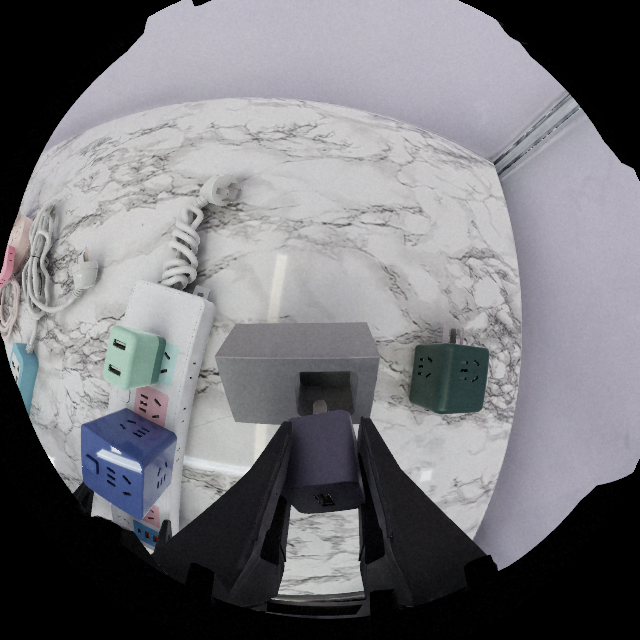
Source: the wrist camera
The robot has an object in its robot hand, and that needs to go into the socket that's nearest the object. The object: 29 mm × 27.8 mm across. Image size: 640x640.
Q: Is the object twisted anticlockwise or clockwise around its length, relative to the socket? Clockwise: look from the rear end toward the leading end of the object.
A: anticlockwise
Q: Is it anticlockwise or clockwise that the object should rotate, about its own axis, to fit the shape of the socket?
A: clockwise
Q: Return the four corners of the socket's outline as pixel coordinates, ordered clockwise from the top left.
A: (293, 371), (359, 370), (354, 416), (297, 417)
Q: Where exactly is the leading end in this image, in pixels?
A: (322, 409)
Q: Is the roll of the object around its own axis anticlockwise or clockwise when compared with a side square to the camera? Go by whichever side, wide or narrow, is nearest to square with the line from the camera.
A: anticlockwise
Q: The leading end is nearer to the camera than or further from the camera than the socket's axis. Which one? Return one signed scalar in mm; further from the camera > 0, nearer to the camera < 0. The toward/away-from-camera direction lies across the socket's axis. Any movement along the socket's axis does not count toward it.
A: 1
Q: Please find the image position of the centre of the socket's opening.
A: (326, 396)
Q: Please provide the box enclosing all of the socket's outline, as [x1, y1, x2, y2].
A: [293, 370, 359, 417]
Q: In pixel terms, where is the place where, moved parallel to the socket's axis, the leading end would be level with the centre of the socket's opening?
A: (322, 397)
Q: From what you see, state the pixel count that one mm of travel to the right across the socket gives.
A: 1.9
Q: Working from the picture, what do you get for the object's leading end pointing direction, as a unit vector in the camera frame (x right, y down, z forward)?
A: [-0.01, -0.42, 0.91]
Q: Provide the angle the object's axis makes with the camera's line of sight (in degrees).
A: 46
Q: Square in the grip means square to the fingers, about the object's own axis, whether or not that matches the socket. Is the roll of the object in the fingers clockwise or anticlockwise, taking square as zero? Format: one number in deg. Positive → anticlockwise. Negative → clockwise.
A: 14
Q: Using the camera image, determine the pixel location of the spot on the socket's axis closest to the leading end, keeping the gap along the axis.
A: (326, 408)
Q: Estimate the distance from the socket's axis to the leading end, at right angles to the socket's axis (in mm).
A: 2
